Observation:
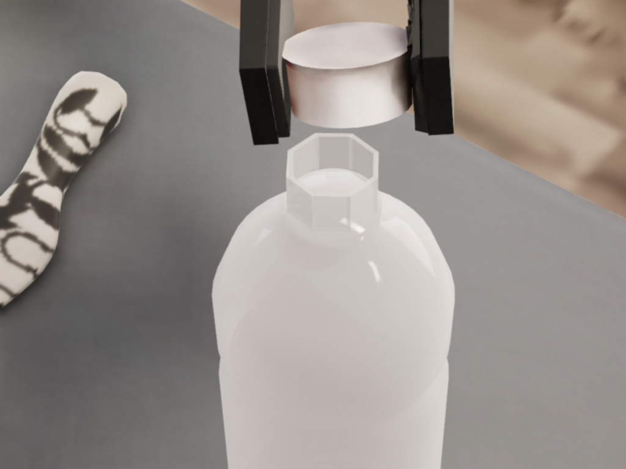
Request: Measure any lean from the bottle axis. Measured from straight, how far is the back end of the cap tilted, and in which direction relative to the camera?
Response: 20°, away from the camera

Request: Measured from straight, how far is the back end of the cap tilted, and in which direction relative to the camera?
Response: 20°, away from the camera

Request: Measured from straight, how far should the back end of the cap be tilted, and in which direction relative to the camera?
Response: 20°, toward the camera

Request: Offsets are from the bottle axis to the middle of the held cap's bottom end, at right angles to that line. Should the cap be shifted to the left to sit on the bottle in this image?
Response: Yes

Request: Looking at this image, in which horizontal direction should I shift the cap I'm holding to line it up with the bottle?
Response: To the left.

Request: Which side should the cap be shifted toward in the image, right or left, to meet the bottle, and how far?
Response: Left, 5 mm

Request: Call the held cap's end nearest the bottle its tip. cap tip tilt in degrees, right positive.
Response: 5
